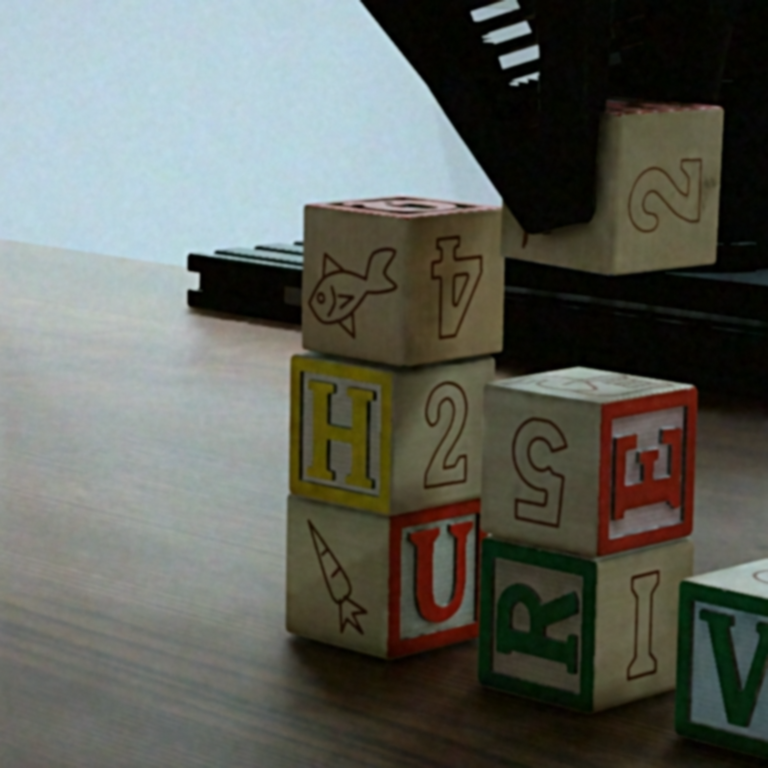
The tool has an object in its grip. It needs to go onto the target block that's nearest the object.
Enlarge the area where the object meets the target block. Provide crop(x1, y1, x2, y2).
crop(338, 20, 768, 450)
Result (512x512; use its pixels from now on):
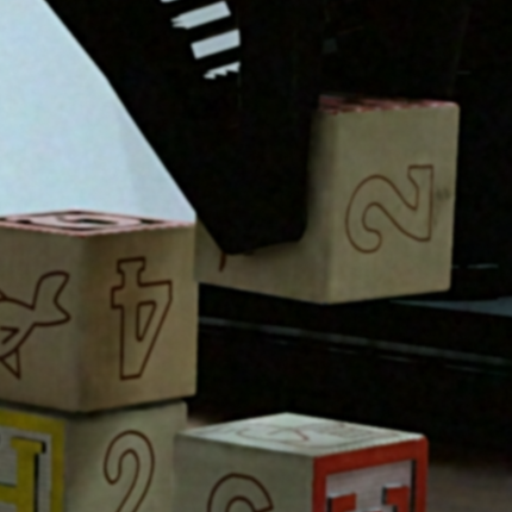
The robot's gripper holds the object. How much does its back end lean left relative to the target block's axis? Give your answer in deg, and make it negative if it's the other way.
-1
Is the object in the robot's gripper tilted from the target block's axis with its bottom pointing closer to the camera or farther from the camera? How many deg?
Farther, 1°
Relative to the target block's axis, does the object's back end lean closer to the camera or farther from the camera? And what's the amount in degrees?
Closer, 1°
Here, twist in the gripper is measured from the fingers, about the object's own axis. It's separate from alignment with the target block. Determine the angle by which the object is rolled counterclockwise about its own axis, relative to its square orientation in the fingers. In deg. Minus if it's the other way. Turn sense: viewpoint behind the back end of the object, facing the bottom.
-5
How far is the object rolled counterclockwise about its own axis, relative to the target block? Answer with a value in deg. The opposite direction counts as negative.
-3
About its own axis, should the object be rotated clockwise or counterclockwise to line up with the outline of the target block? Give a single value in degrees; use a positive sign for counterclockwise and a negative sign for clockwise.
3
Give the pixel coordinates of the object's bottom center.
(320, 286)
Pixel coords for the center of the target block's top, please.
(300, 432)
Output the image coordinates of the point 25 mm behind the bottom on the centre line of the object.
(328, 130)
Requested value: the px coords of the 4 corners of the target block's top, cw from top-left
(170, 431), (287, 411), (431, 434), (314, 455)
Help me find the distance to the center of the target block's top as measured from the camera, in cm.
59.5 cm
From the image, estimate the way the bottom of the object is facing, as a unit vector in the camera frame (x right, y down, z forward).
[-0.03, 0.98, 0.18]
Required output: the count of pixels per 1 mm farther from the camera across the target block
1.0
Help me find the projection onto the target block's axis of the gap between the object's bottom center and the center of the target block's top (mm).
24.1 mm
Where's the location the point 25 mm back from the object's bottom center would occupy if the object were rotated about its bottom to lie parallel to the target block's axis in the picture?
(325, 129)
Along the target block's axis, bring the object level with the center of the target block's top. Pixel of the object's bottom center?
(316, 435)
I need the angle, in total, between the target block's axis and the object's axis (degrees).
1°
